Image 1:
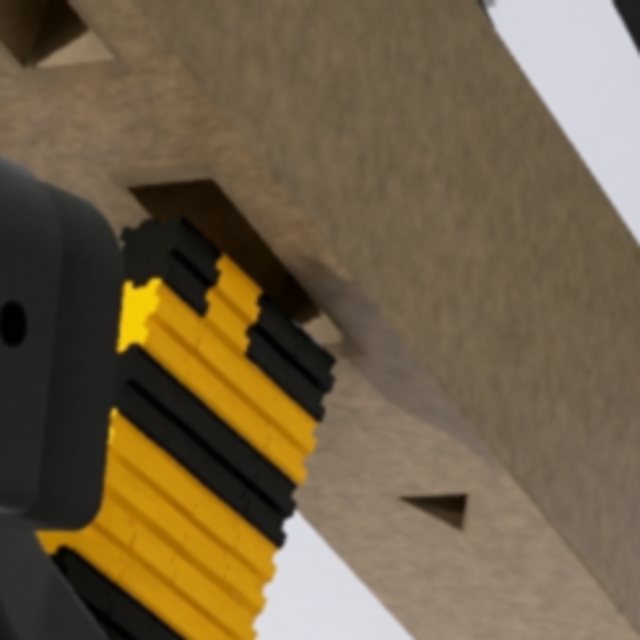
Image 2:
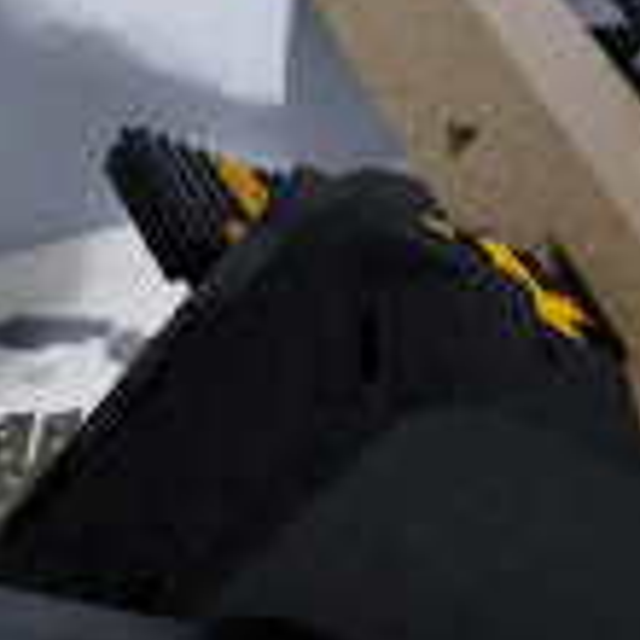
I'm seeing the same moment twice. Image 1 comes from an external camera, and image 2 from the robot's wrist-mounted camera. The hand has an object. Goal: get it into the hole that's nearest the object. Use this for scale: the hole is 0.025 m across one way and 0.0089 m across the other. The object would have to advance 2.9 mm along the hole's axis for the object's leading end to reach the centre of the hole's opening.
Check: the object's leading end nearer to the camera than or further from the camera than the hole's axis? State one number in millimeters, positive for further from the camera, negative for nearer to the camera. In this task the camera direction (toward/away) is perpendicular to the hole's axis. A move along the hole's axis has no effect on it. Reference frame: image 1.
-1

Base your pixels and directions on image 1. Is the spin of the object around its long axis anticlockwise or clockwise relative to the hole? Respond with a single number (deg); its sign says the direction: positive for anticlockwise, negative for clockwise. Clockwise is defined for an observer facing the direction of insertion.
+6.7

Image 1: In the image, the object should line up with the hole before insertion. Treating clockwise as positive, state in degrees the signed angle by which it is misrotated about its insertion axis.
-6.7°

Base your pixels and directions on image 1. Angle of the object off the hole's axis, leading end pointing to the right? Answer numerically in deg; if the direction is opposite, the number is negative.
+1.4

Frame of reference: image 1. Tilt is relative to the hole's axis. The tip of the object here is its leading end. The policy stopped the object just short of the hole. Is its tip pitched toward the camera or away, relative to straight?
Its tip is pitched toward the camera.

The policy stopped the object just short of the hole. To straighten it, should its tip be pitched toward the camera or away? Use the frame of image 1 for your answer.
Its tip should be pitched away from the camera.

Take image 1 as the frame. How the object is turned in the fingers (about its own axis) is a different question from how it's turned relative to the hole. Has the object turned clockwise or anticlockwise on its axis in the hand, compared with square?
anticlockwise

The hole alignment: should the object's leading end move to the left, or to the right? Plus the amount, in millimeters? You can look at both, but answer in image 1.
0 mm

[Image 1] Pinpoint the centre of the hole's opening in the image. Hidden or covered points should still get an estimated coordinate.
(239, 266)

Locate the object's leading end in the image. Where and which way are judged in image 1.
(234, 291)

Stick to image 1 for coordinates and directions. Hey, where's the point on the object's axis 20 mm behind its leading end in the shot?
(168, 490)

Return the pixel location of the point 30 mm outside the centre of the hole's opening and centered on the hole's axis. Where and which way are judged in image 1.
(150, 563)

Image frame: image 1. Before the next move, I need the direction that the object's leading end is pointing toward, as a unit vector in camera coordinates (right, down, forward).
[0.25, -0.88, 0.40]

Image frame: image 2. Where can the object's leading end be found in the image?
(560, 317)

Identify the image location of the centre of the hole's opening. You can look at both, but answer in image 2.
(574, 315)

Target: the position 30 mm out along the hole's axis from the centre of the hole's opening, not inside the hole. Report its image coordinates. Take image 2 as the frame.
(433, 285)

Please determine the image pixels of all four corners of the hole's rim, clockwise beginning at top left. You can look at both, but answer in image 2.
(554, 238), (632, 354), (594, 395), (519, 278)

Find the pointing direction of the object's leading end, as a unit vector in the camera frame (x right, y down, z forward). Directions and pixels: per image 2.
[0.70, 0.29, 0.65]

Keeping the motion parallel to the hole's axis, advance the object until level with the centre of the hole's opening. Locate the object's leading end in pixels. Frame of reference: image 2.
(573, 319)

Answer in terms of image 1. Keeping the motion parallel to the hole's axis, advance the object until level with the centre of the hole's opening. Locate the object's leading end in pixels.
(242, 263)

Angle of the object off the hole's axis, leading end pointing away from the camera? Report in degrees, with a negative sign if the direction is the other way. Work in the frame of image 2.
+0.8

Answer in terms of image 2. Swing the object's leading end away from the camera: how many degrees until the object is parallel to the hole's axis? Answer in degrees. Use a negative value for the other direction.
-0.8
